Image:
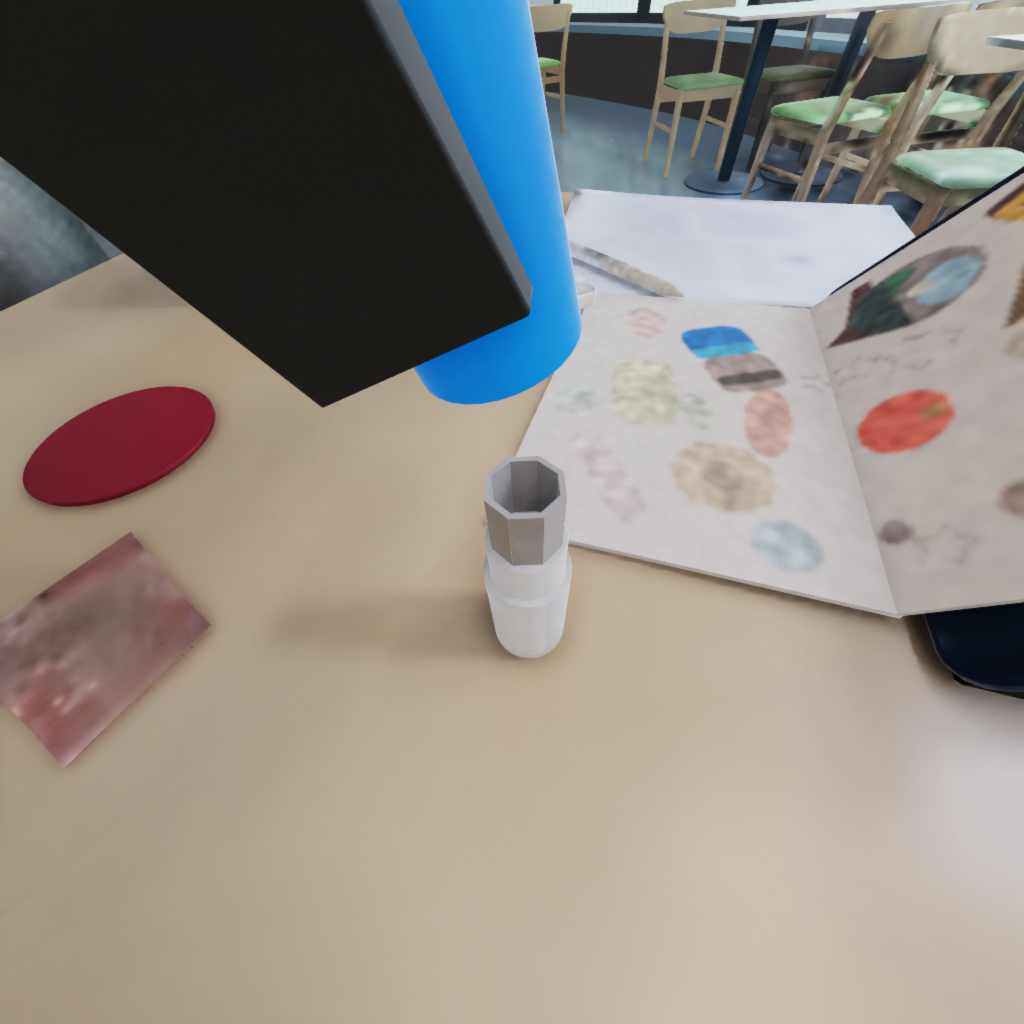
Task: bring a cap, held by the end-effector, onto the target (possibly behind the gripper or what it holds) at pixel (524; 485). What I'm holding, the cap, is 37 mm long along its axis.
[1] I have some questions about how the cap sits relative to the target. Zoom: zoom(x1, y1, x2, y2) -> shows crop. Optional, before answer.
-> zoom(310, 230, 670, 590)
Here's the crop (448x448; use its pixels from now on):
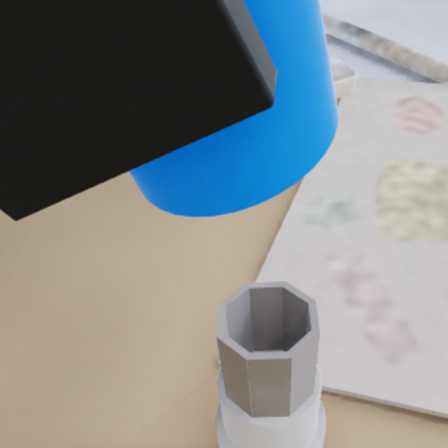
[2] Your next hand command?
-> Swing the cap's back end 14.4° right and 2.9° to the far side, pivoting on its bottom. Move the cap 3.3 mm right and 3.3 mm to the far side. Then slide it straight on.
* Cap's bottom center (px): (234, 143)
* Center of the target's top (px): (267, 318)
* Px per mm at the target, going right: 5.7
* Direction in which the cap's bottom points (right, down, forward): [0.29, 0.53, 0.80]
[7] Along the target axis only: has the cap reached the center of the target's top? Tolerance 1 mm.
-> No
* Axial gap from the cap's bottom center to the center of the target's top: 34.9 mm
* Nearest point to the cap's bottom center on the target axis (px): (261, 126)
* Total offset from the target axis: 4.7 mm
